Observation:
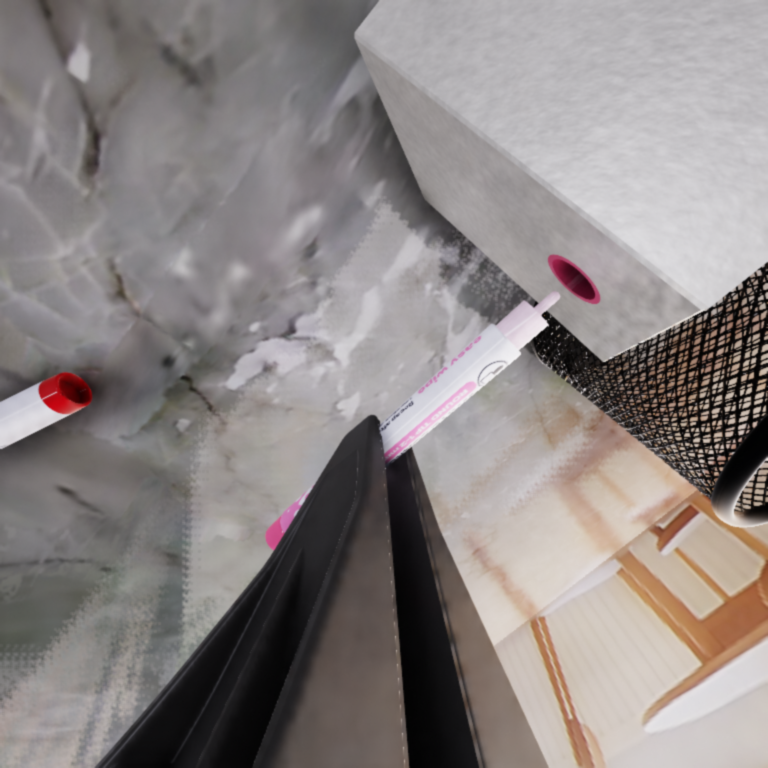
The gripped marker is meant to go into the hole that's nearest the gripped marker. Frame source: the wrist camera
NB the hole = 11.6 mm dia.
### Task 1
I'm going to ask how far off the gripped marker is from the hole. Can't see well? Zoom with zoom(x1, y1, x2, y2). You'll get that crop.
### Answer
zoom(450, 230, 660, 440)
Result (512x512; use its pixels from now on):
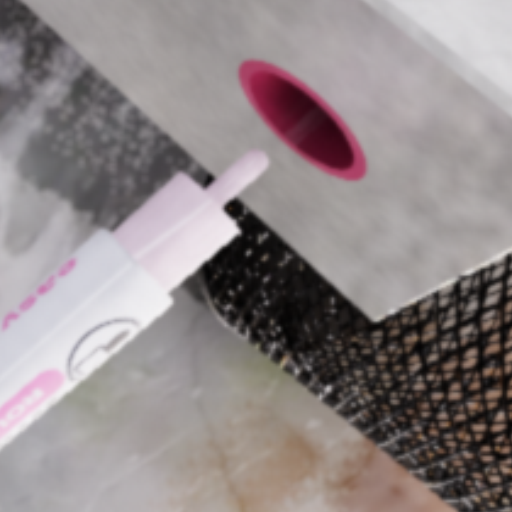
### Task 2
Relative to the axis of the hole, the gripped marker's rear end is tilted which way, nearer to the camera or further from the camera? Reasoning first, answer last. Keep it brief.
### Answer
If it were straight, the gripped marker would be seen about 75° from end-on
It's seen about 81° from end-on
Its rear end leans 81 - 75 = 6° further from the camera, so its leading end points nearer to the camera
Final answer: Further
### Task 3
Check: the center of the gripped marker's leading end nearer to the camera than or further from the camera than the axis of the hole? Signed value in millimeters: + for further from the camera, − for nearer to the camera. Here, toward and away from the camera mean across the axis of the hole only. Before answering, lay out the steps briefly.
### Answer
Leading end at (265, 153), hole at (300, 121)
Gap along the axis ≈ 3.2 mm
Pushed straight in, it lands at (294, 127)
Its miss has a component of 8.4 px further from the camera
Scale that way ≈ 3.96 px/mm
Offset = 8.4 / 3.96 = 2.1 mm
Final answer: 2.1
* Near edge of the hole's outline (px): (319, 104)
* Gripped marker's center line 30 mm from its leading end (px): (15, 370)
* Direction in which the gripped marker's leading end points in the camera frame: [0.68, -0.65, -0.32]
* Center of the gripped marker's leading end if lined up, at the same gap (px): (270, 147)
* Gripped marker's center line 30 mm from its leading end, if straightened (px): (15, 376)
